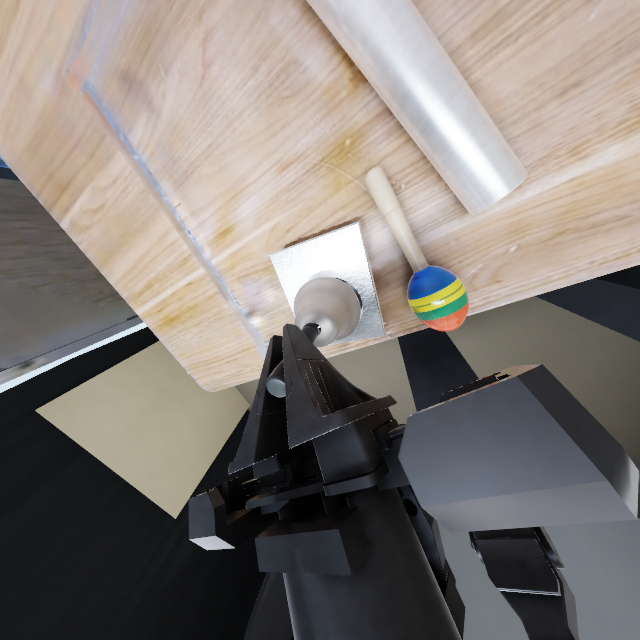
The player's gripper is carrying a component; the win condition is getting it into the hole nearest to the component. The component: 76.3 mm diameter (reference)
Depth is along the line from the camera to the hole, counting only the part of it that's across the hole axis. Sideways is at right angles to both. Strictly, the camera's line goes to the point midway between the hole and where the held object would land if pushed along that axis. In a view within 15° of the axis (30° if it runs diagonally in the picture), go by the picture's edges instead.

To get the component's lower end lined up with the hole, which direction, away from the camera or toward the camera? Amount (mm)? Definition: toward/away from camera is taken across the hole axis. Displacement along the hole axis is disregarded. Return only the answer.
Away, 5.4 mm
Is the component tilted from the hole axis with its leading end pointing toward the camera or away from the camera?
Away
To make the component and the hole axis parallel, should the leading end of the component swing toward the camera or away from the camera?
Toward
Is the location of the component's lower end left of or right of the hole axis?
Left
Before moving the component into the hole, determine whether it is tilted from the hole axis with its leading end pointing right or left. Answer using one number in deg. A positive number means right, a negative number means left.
3
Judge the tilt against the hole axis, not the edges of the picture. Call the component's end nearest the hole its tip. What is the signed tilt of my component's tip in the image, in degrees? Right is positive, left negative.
3°
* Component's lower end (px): [326, 310]
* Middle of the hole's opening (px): [331, 308]
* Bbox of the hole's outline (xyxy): [301, 277, 362, 334]
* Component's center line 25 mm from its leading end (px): [320, 319]
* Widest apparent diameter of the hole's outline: 62 px
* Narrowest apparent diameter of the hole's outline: 57 px
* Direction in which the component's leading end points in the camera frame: [0.25, -0.37, 0.89]
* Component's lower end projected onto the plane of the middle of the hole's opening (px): [329, 303]
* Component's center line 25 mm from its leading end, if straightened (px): [321, 320]
